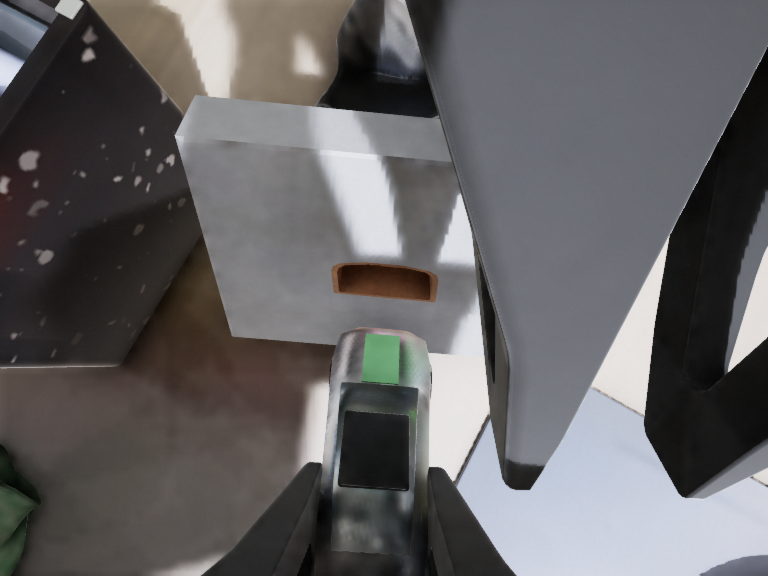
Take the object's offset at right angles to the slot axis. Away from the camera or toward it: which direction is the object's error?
Away from the camera.

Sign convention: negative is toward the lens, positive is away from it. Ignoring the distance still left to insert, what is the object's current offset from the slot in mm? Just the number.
4.2

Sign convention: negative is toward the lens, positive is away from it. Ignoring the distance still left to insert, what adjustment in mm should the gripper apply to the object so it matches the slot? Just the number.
-4.2
